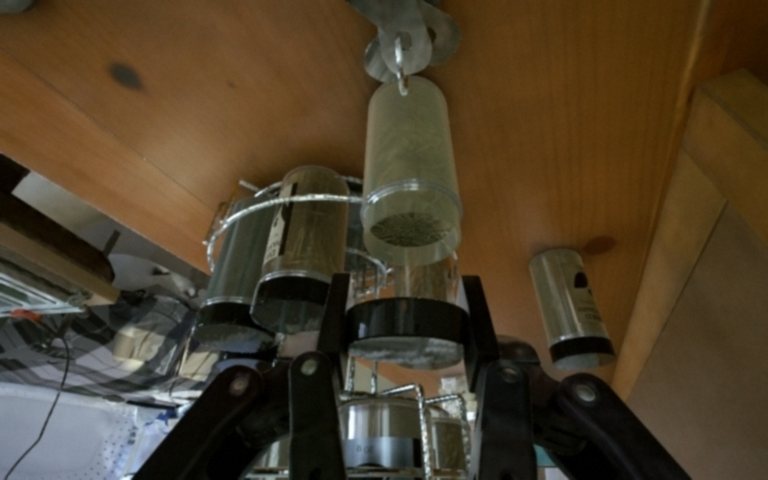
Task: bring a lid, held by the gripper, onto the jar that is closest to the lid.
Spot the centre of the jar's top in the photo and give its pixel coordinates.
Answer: (412, 241)
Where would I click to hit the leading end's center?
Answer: (406, 317)
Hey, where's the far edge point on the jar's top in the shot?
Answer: (412, 266)
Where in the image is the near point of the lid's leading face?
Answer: (404, 296)
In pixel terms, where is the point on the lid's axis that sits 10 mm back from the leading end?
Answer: (406, 345)
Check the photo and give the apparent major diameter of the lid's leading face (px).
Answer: 123
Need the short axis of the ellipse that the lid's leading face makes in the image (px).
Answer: 37
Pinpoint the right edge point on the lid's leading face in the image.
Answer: (468, 318)
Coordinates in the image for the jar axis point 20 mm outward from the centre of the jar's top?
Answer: (413, 284)
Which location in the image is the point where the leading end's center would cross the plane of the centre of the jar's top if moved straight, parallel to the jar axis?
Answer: (404, 245)
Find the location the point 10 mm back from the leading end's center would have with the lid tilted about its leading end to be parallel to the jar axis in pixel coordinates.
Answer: (407, 344)
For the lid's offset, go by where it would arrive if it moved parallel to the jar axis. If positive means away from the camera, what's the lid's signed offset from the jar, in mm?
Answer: +3 mm
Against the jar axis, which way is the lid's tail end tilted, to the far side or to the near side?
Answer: far side
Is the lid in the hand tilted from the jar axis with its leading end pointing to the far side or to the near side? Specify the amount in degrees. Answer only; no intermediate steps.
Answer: 6 degrees to the near side
